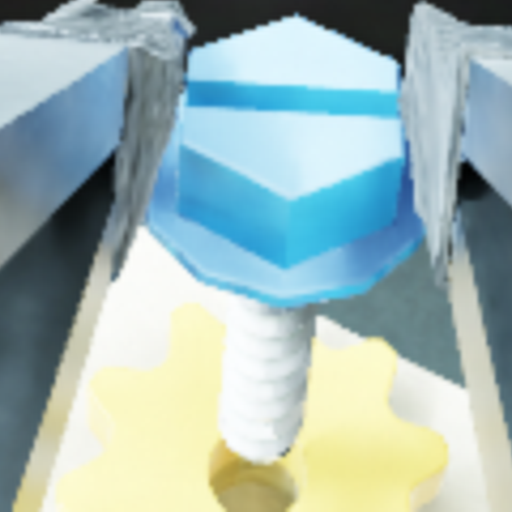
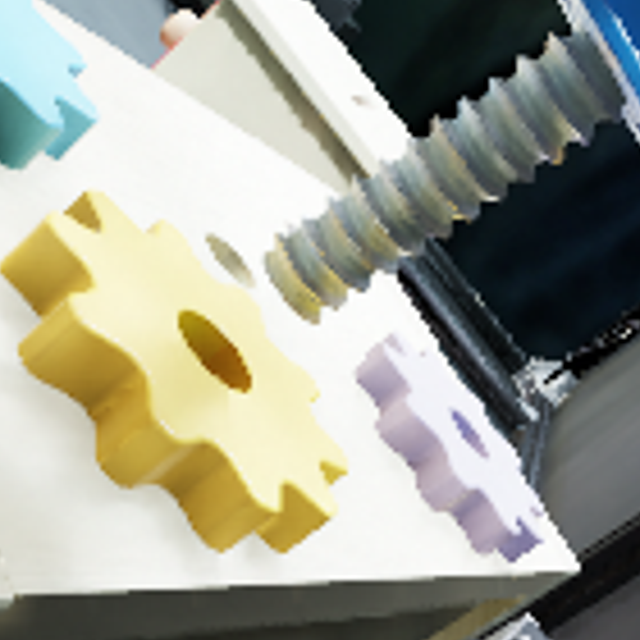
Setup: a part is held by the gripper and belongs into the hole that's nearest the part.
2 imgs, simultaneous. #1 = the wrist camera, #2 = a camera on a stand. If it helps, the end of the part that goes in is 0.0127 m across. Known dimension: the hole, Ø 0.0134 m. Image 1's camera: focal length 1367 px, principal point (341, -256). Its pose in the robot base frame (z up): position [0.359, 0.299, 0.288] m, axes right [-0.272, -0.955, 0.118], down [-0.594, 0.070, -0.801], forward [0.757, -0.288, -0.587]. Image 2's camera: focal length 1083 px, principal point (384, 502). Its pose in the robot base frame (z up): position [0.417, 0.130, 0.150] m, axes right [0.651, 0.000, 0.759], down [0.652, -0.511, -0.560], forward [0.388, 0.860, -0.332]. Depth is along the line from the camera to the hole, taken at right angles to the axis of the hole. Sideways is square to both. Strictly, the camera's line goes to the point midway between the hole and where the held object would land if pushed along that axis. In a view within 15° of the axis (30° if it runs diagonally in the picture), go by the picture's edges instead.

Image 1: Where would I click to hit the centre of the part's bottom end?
(262, 422)

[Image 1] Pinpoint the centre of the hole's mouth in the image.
(257, 469)

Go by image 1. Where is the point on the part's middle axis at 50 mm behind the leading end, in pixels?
(288, 155)

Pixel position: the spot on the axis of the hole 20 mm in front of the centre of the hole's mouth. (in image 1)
(270, 393)

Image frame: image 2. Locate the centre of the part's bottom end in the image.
(286, 291)

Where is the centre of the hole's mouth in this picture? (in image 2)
(216, 350)

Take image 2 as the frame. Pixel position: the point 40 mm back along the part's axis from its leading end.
(557, 105)

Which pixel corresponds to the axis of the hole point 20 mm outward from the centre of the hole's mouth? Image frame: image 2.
(328, 254)

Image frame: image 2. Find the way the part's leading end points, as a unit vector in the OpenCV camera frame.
[-0.82, 0.49, 0.29]

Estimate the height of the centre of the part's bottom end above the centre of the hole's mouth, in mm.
12 mm

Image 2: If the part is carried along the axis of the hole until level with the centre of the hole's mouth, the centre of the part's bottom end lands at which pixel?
(217, 350)

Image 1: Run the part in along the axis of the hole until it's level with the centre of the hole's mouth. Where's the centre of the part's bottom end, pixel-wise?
(254, 468)

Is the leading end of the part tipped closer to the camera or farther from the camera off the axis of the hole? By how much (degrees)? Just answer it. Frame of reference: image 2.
Closer, 1°

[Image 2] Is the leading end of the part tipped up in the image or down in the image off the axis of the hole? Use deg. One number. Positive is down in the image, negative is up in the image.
-6

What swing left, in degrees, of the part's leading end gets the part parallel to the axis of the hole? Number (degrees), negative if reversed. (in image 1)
2
